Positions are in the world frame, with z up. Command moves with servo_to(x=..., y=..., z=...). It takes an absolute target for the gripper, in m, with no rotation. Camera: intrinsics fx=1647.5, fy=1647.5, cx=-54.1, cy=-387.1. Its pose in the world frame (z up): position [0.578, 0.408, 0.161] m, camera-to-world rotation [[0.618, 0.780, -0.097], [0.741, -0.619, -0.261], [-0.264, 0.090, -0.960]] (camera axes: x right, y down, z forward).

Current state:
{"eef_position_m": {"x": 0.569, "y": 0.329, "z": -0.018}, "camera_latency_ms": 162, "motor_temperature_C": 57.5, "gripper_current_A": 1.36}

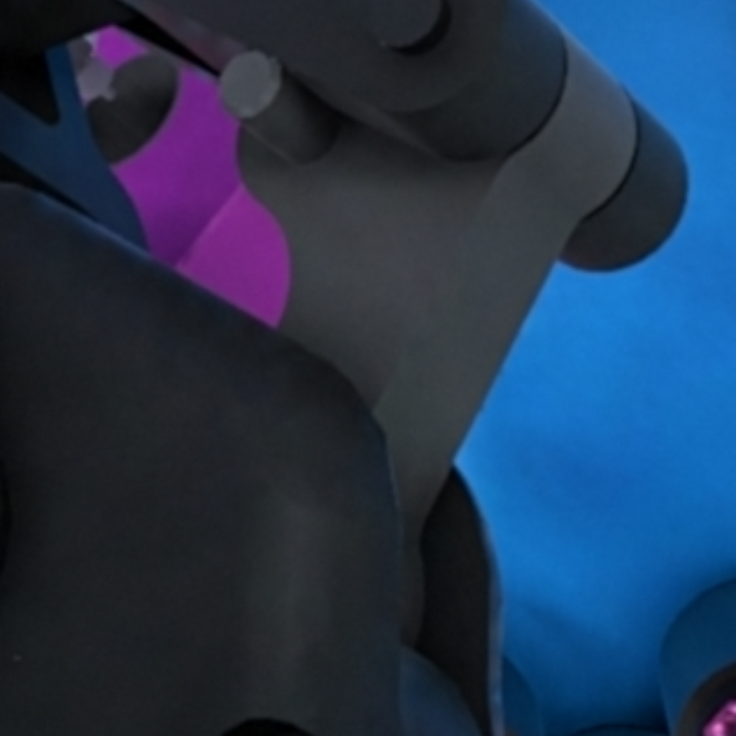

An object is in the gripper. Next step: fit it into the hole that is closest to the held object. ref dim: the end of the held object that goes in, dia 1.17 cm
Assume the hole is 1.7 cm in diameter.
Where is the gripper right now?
{"x": 0.569, "y": 0.329, "z": -0.018}
